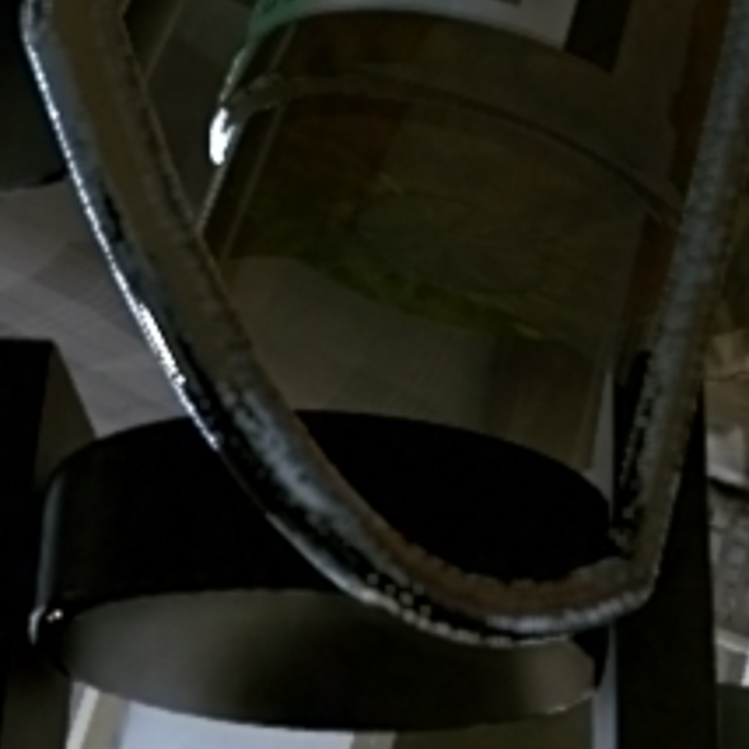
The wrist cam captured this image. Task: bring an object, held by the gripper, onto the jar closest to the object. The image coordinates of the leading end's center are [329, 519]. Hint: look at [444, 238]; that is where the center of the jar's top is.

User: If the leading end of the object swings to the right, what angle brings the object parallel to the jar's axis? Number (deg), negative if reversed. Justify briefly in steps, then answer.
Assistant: Leading end at [329, 519]
10 mm back along its center line: [322, 641]
If it were straight, that would be at [292, 638]
The difference has a component of 30.2 px to the right
At about 12.97 px/mm, that's 30.2 / 12.97 = 2.3 mm
Its tail end leans asin(2.3 / 10) = 13° that way, so its leading end points to the left
Answer: 13
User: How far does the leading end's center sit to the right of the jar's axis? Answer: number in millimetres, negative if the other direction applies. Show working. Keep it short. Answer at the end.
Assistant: Leading end at [329, 519], jar at [444, 238]
Gap along the axis ≈ 26.1 mm
Pushed straight on, it lands at [420, 231]
Its miss has a component of 24.6 px to the left
Scale that way ≈ 11.9 px/mm
Offset = 24.6 / 11.9 = 2.1 mm
Answer: -2.1
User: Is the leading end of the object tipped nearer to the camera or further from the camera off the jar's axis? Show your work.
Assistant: If it were straight, the object would be seen about 76° from end-on
It's seen about 71° from end-on
Its tail end leans 76 - 71 = 5° nearer to the camera, so its leading end points further from the camera
Answer: further
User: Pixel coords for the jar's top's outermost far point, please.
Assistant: [418, 317]
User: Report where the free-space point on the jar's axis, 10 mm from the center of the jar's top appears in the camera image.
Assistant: [411, 345]
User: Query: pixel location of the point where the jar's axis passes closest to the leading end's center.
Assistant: [354, 527]
